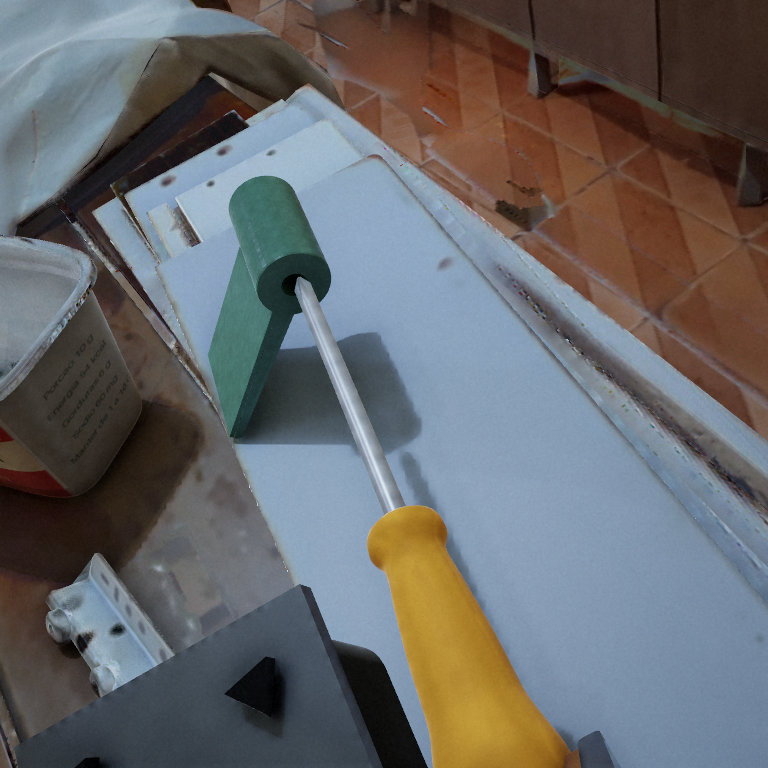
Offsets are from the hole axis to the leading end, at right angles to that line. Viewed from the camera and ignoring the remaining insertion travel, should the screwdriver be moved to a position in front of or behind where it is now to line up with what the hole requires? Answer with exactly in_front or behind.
behind

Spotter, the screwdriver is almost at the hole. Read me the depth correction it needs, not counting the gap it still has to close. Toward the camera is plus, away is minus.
-4.9 mm

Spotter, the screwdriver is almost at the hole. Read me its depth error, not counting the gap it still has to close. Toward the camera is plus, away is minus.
+4.9 mm

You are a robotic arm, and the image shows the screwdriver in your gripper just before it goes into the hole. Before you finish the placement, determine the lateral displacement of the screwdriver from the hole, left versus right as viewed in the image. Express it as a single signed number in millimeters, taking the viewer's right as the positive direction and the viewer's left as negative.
+1.8 mm
